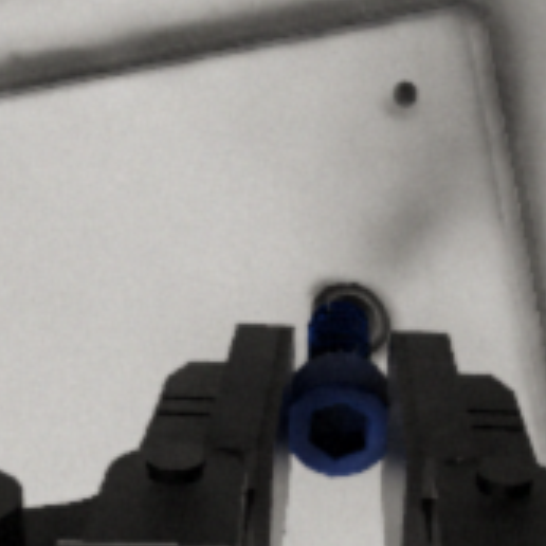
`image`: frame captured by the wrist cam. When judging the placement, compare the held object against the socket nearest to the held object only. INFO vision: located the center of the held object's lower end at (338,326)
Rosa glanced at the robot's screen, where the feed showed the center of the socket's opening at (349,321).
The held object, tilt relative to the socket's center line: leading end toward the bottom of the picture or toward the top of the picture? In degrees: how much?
4° up
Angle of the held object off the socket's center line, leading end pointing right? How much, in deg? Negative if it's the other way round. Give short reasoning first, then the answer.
Leading end at (338,326)
20 mm back along its center line: (339,397)
If it were straight, that would be at (287,383)
The difference has a component of 48.7 px right
At about 7.94 px/mm, that's 48.7 / 7.94 = 6.1 mm
Its tail end leans asin(6.1 / 20) = 18° that way, so its leading end points left
=> -18
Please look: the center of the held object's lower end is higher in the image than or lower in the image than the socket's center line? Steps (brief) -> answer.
Leading end at (338,326), socket at (349,321)
Gap along the axis ≈ 9.6 mm
Pushed straight in, it lands at (359,302)
Its miss has a component of 19.6 px toward the top of the picture
Scale that way ≈ 6.66 px/mm
Offset = 19.6 / 6.66 = 2.9 mm
=> Higher
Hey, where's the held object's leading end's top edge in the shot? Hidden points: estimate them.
(338,298)
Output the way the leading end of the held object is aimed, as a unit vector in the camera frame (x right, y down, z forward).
[-0.01, -0.41, 0.91]
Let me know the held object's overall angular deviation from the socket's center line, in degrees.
18
